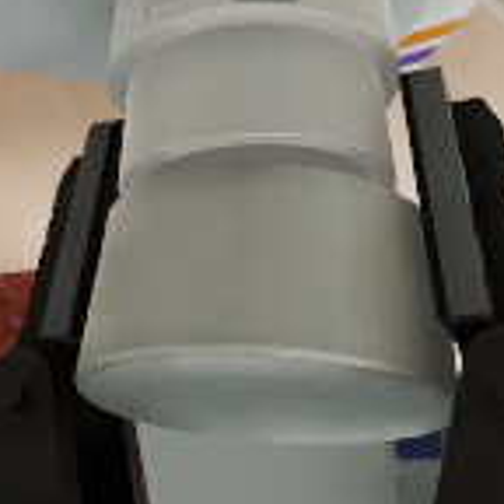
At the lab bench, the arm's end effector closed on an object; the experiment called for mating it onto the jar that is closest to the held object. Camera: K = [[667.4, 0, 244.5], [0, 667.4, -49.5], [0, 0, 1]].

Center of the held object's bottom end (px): [270, 240]
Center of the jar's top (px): [258, 197]
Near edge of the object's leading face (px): [269, 161]
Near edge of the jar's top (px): [254, 134]
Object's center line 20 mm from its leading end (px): [265, 382]
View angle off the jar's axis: 69°
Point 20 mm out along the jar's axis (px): [262, 340]
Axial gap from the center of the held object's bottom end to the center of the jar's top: 4 mm
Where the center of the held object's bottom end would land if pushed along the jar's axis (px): [269, 215]

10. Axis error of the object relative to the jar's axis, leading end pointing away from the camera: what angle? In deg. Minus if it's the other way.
4

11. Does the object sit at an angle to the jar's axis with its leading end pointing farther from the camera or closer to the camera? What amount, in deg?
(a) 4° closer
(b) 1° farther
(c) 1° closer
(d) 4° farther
d

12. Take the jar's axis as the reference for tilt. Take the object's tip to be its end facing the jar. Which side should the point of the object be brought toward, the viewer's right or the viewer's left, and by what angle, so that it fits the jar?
The viewer's left, 5°

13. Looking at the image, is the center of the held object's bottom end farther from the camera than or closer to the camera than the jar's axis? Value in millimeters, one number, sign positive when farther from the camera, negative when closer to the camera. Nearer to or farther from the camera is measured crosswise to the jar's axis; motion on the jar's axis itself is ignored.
8

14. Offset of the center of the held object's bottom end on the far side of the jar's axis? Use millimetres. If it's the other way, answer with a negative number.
8

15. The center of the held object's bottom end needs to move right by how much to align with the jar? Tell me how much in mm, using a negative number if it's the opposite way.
-2
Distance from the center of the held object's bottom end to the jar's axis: 8 mm
